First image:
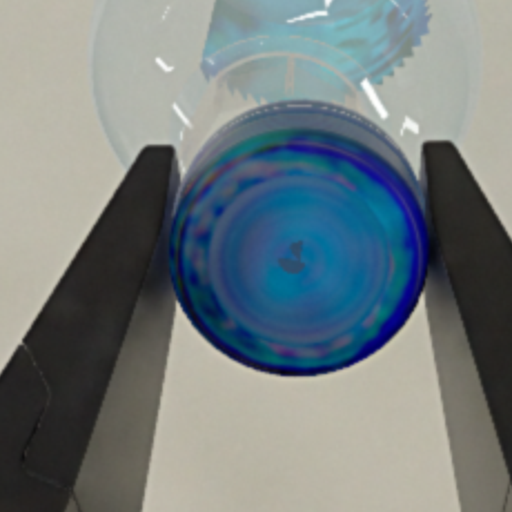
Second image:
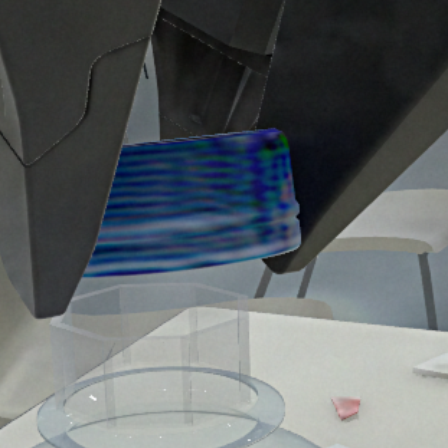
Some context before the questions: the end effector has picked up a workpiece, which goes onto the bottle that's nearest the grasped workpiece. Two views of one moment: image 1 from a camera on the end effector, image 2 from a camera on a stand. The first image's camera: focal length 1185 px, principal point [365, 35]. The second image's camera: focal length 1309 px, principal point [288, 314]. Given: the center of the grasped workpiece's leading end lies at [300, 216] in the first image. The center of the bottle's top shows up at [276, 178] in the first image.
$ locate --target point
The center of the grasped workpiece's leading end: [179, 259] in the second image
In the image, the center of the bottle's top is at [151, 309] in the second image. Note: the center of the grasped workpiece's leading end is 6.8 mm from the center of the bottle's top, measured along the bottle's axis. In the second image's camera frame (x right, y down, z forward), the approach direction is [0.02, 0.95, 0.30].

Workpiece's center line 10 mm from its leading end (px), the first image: [299, 243]
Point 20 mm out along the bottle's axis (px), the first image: [269, 257]
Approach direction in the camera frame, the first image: [-0.03, -0.37, 0.93]
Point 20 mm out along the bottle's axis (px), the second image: [143, 161]
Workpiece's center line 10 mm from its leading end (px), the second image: [170, 183]
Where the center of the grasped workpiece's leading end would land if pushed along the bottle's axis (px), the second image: [181, 308]
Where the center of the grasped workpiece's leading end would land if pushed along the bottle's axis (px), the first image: [301, 190]
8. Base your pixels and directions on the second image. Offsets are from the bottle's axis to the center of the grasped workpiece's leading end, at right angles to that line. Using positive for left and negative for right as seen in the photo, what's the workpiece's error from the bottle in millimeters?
-4 mm
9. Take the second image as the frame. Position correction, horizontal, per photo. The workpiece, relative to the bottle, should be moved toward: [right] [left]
Left
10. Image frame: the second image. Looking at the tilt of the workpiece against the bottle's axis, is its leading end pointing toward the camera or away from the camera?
Toward
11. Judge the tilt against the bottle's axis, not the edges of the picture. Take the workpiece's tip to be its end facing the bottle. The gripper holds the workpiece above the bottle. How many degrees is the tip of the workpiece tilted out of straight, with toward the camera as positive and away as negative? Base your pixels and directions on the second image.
+9.4°
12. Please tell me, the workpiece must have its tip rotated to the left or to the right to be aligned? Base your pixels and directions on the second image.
To the left.
